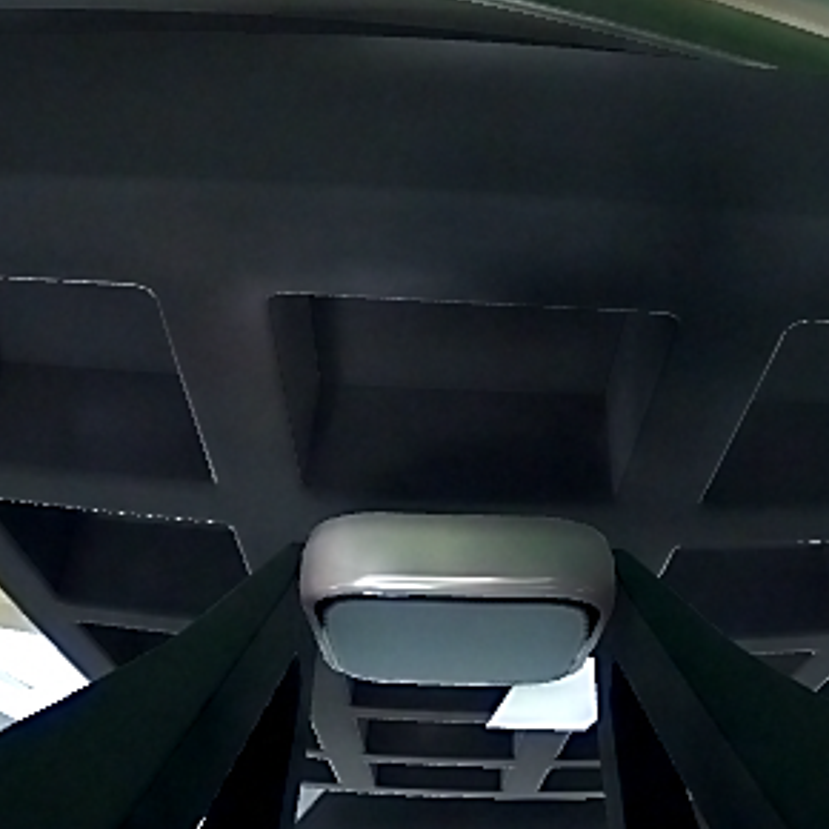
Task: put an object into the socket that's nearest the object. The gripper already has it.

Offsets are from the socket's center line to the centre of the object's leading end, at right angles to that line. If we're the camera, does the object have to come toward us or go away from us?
away from us
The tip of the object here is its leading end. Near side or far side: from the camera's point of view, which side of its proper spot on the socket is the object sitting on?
Near side
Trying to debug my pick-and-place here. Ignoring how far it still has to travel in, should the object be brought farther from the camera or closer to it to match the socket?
Farther
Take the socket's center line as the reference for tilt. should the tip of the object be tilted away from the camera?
yes
